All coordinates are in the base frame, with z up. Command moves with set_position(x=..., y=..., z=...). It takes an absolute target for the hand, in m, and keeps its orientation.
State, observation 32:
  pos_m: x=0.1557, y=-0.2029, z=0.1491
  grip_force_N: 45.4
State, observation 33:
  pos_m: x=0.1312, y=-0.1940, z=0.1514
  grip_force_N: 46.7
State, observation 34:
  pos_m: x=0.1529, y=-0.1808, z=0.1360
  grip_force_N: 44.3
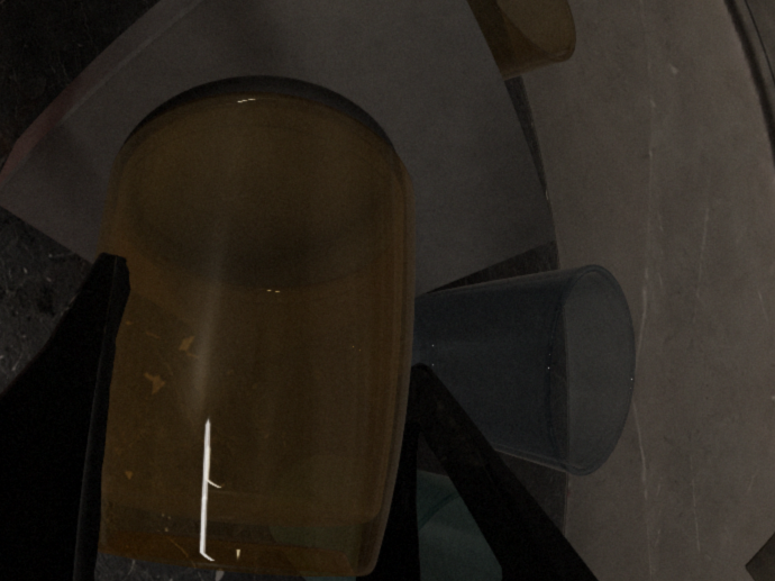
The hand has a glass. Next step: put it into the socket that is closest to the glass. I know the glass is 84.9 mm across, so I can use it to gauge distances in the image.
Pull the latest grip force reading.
44.3 N
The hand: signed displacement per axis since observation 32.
x=-0.0028, y=0.0221, z=-0.0131
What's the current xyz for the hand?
x=0.1529, y=-0.1808, z=0.1360
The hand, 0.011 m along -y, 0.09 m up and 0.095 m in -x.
set_position(x=0.0579, y=-0.1918, z=0.2260)
